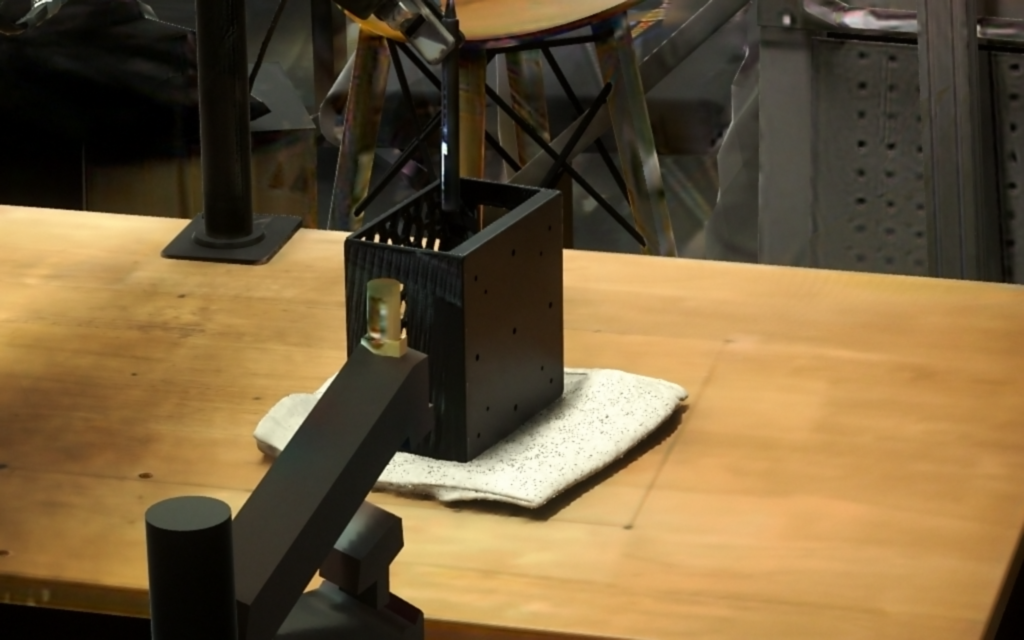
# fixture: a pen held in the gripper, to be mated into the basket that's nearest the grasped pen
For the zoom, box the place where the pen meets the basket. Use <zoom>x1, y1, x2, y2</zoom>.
<zoom>270, 90, 620, 440</zoom>
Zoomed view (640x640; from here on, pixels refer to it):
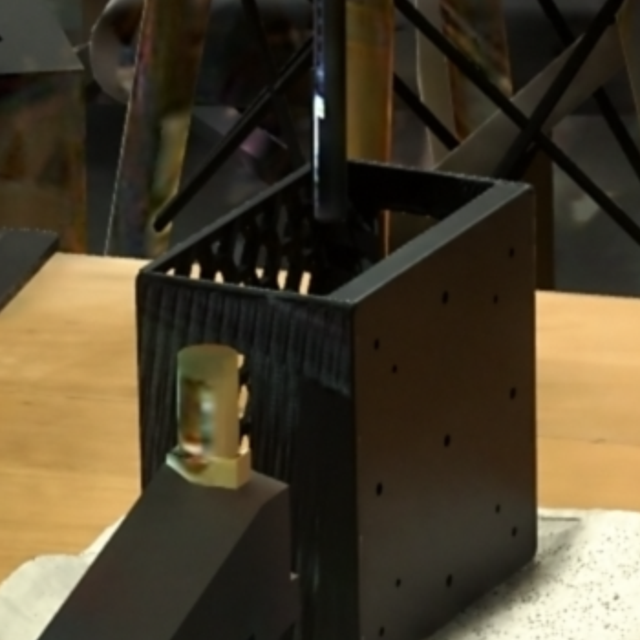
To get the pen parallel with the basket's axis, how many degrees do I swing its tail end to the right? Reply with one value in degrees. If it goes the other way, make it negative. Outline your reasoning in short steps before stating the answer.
Bottom at (330, 220)
50 mm back along its center line: (330, 69)
If it were straight, that would be at (327, 74)
The difference has a component of 2.7 px to the right
At about 3.08 px/mm, that's 2.7 / 3.08 = 0.9 mm
Its tail end leans asin(0.9 / 50) = 1° that way, so its bottom points to the left
Answer: -1
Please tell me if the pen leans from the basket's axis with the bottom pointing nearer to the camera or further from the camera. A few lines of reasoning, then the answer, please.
Bottom at (330, 220)
50 mm back along its center line: (330, 69)
If it were straight, that would be at (327, 74)
The difference has a component of 7.4 px further from the camera
At about 0.94 px/mm, that's 7.4 / 0.94 = 7.9 mm
Its tail end leans asin(7.9 / 50) = 9° that way, so its bottom points nearer to the camera
Answer: Nearer
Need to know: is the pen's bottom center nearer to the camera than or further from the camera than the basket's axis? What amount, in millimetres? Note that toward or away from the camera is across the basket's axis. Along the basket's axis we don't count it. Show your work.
Bottom at (330, 220), basket at (327, 226)
Gap along the axis ≈ 1.1 mm
Pushed straight in, it lands at (330, 223)
Its miss has a component of 2.9 px further from the camera
Scale that way ≈ 0.99 px/mm
Offset = 2.9 / 0.99 = 2.9 mm
Answer: Further, 2.9 mm
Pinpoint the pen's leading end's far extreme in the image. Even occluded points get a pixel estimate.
(330, 217)
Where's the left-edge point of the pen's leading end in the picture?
(314, 220)
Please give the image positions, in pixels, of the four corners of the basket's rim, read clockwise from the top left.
(150, 271), (329, 159), (498, 183), (325, 298)
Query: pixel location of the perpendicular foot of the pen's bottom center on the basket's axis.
(327, 223)
